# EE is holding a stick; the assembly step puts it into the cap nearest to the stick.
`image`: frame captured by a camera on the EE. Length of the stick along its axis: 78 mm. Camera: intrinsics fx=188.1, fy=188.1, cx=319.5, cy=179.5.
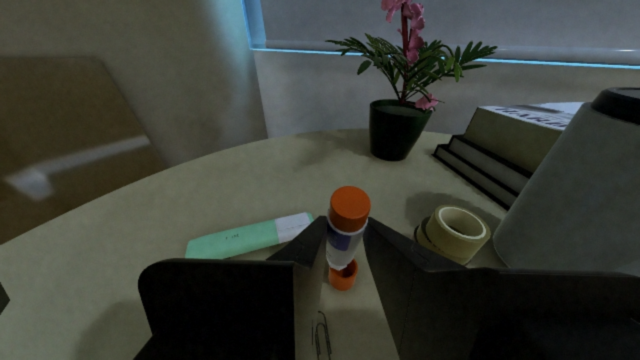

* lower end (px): [337, 258]
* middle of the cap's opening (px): [343, 265]
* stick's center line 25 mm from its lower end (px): [340, 246]
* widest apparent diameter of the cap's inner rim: 25 px
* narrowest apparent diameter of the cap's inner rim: 22 px
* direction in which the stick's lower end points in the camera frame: [0.00, 0.65, 0.76]
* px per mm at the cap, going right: 1.3
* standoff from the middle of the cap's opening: 4 mm
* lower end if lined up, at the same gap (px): [344, 262]
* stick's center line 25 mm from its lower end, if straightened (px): [340, 238]
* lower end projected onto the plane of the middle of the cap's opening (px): [337, 261]

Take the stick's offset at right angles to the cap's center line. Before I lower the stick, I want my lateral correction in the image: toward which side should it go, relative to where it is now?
The right.

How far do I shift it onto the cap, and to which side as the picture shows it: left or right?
5 mm to the right

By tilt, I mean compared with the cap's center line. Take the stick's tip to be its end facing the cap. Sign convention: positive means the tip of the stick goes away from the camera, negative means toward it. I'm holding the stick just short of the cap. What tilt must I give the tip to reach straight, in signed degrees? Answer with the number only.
-13

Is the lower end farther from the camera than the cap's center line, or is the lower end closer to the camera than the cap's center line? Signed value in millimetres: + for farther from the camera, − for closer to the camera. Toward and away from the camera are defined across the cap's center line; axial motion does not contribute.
+2

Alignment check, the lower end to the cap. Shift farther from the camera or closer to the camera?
closer
